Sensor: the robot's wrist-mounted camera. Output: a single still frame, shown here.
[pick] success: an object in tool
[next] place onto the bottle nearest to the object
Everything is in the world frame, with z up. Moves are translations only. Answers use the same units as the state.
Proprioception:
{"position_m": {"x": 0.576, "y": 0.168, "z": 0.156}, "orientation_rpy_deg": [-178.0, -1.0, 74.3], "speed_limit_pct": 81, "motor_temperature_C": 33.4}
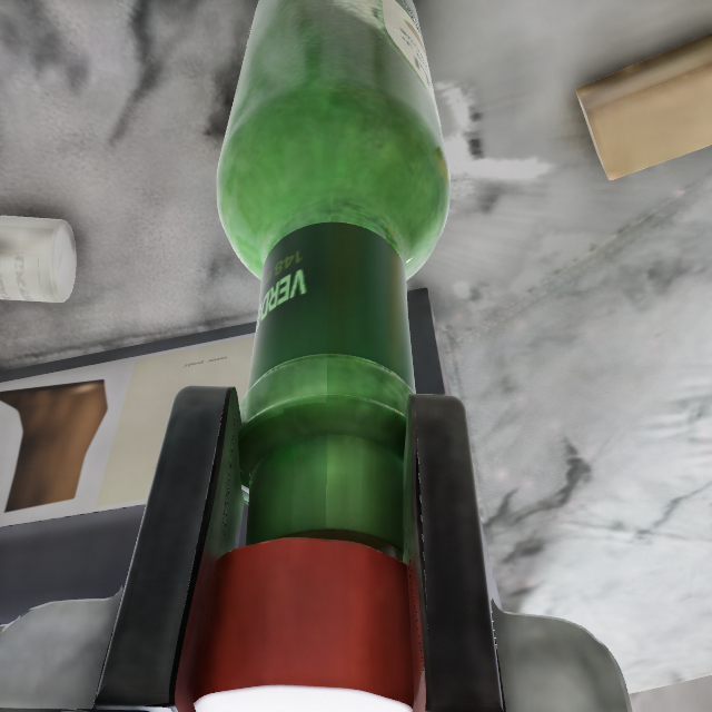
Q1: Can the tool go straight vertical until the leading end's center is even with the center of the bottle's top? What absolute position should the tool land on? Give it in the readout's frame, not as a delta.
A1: {"x": 0.576, "y": 0.168, "z": 0.154}
